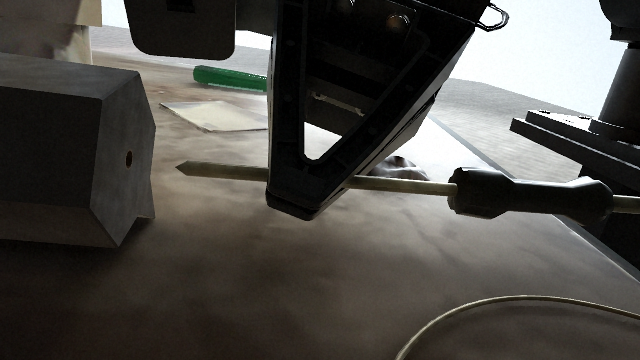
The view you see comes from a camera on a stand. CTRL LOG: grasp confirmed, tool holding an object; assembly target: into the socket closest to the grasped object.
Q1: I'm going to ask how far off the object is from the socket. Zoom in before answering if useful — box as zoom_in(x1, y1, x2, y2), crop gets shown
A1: zoom_in(70, 0, 290, 220)
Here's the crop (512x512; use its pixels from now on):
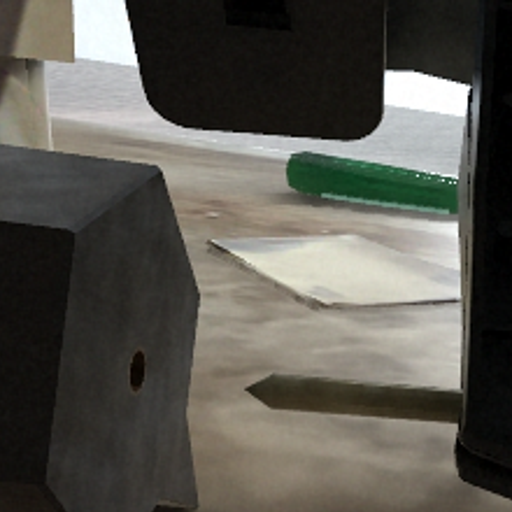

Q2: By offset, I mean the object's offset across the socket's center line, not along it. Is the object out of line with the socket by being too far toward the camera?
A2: Yes

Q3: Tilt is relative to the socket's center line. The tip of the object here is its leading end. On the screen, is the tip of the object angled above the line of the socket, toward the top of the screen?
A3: No
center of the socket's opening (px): (137, 371)
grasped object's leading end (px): (243, 388)
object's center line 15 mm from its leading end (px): (382, 400)
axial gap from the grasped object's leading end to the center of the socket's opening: 12.6 mm
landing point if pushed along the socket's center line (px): (124, 375)
